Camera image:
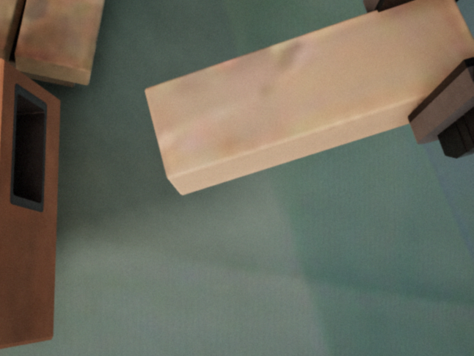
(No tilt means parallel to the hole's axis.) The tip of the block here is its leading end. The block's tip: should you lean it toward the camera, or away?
away
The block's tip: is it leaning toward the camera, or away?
toward
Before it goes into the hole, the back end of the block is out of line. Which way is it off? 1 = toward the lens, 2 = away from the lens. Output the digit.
2
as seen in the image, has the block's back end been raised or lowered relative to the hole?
it's been raised.
